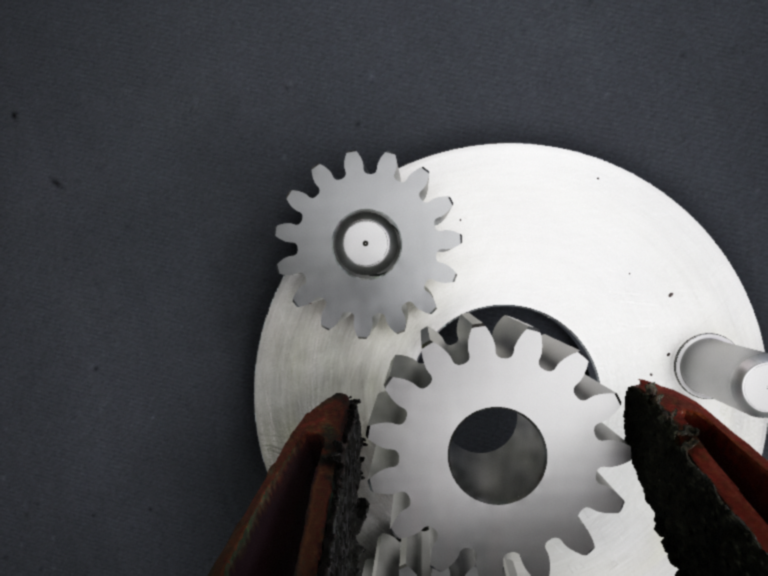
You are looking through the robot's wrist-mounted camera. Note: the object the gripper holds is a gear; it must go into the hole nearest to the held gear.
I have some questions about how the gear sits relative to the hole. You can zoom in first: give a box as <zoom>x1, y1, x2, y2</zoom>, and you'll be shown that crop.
<zoom>200, 116, 660, 576</zoom>
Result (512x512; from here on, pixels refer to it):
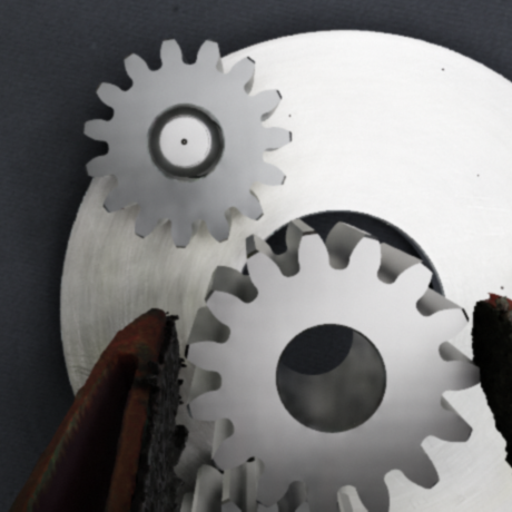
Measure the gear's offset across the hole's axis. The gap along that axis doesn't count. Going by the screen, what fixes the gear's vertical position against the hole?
Bring it lower
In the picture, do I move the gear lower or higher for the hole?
Move it lower in the picture.
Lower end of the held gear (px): [311, 333]
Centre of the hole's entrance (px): [338, 315]
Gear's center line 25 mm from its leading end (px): [330, 377]
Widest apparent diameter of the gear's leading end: 232 px
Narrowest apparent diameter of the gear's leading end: 226 px
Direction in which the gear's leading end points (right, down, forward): [0.06, -0.02, 1.00]
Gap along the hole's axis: 36.7 mm
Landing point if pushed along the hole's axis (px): [295, 292]
